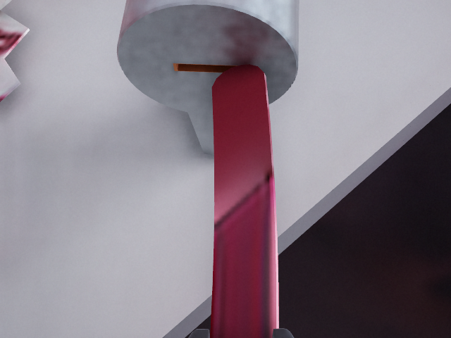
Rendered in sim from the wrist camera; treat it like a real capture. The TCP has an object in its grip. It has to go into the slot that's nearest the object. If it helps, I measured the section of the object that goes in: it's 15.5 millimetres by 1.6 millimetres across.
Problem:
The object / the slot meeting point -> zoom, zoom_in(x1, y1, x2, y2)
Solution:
zoom_in(60, 0, 320, 260)
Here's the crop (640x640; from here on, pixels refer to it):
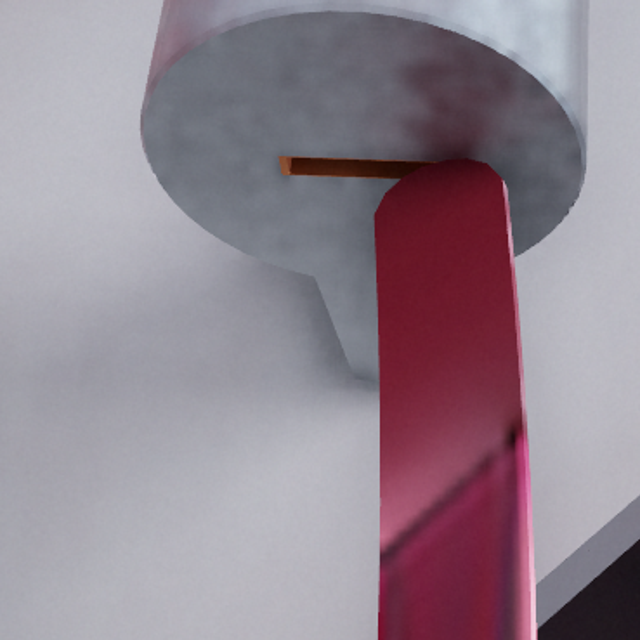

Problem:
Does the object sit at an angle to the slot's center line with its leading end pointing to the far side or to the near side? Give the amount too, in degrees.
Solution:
Far side, 1 degree

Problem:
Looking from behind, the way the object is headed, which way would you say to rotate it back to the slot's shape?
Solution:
Clockwise.

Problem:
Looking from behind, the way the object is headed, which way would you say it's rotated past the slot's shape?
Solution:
Counterclockwise.

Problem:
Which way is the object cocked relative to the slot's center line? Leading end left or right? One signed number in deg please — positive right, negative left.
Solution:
-3

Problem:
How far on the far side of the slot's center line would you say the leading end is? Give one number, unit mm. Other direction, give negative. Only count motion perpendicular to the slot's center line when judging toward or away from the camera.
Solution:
-2

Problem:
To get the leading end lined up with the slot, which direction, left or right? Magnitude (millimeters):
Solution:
Left, 9 mm

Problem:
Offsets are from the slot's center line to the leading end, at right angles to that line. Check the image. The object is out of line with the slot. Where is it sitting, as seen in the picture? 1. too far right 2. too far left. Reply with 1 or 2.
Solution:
1
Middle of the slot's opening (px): x=362, y=168
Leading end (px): x=442, y=165
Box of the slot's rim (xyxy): [286, 157, 438, 179]
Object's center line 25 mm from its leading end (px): x=442, y=362
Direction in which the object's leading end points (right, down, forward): [0.01, -0.90, 0.44]
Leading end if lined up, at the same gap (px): x=362, y=170
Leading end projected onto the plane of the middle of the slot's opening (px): x=442, y=163
